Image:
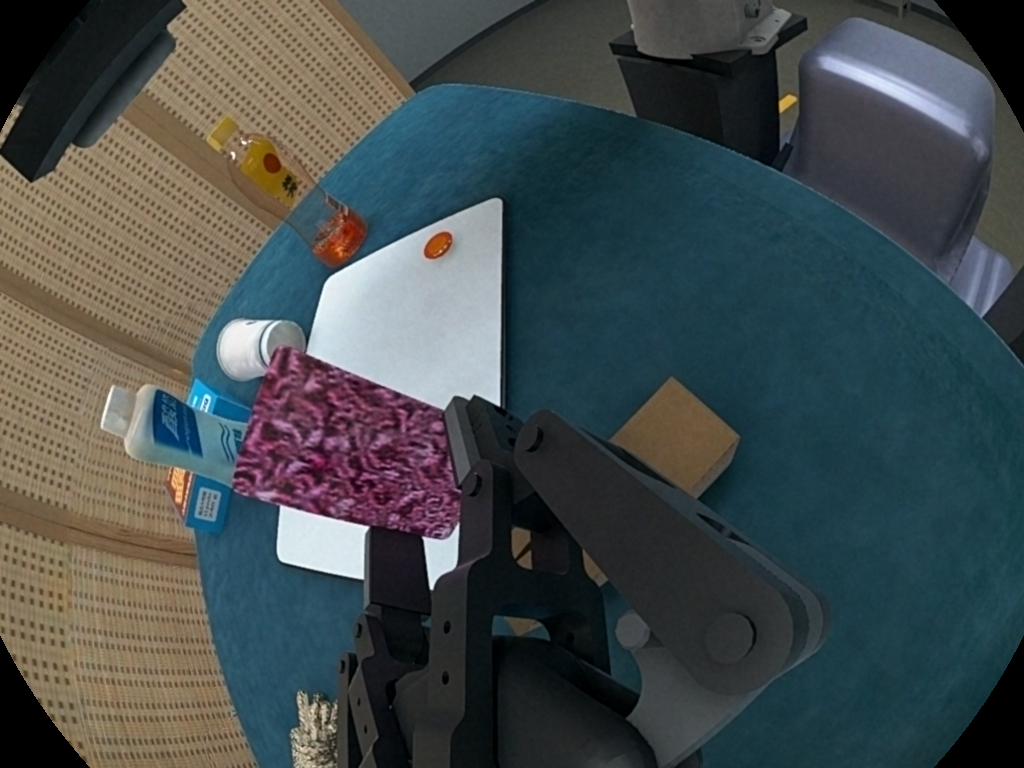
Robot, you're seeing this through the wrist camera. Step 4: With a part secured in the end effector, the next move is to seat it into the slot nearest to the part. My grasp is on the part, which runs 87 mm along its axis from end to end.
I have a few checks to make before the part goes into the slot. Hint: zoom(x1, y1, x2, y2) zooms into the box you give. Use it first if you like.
zoom(160, 148, 780, 768)
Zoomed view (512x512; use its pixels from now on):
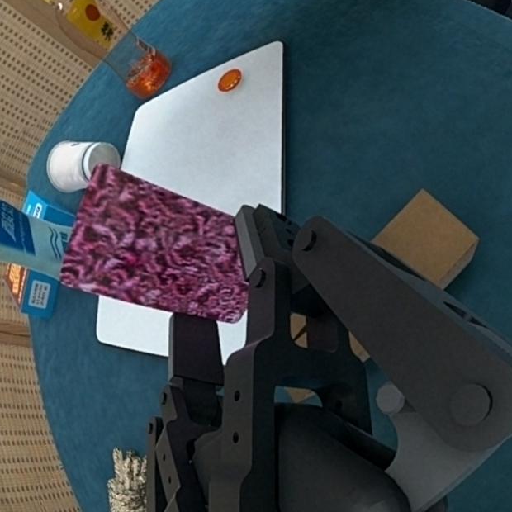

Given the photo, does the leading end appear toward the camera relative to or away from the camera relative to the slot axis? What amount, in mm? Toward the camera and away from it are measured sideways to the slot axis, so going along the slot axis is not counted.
28 mm away

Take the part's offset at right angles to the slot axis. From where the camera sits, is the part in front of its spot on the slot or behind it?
behind

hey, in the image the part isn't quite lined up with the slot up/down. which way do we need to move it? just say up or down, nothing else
down

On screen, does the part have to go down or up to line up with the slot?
Down

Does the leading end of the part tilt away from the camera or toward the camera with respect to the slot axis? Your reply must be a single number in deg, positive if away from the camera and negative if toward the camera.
-23

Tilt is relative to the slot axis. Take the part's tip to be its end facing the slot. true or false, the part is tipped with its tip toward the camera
true

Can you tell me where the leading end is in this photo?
[266, 284]

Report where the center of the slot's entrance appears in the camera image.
[331, 303]

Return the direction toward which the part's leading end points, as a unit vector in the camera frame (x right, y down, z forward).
[0.75, 0.35, 0.57]

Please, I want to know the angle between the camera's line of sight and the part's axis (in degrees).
54

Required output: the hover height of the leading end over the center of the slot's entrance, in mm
14

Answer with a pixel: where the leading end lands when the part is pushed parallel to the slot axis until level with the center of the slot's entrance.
[280, 288]
